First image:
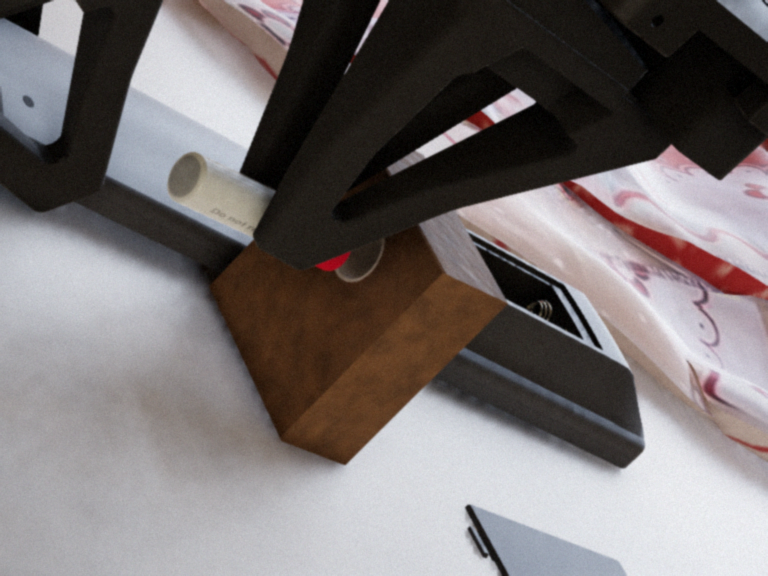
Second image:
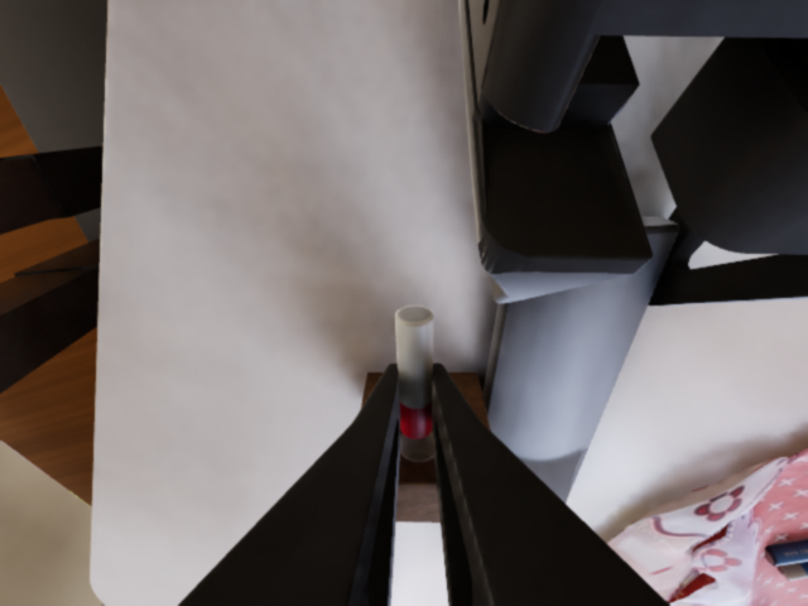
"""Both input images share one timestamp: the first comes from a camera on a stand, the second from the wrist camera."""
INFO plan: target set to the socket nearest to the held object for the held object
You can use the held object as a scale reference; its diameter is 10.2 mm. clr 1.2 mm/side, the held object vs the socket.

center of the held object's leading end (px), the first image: (339, 249)
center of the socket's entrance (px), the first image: (358, 249)
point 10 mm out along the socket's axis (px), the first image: (325, 233)
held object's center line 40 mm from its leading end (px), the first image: (199, 183)
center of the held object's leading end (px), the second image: (416, 429)
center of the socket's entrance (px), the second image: (418, 443)
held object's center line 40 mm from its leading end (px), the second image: (414, 326)
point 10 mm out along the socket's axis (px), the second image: (418, 421)
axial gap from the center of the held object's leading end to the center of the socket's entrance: 4.7 mm
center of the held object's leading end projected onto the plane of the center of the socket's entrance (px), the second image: (416, 439)
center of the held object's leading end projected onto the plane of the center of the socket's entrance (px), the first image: (354, 256)
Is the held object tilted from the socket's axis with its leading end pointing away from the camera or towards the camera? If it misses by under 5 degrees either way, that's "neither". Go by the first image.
neither
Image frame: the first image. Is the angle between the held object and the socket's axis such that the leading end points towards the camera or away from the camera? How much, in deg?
0 degrees
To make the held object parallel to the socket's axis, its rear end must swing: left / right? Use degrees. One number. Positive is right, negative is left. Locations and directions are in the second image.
0
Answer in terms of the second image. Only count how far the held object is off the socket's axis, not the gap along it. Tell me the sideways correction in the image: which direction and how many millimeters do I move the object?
Right, 0.7 mm
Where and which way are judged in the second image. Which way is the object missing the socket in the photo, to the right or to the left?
It's missing it to the left.
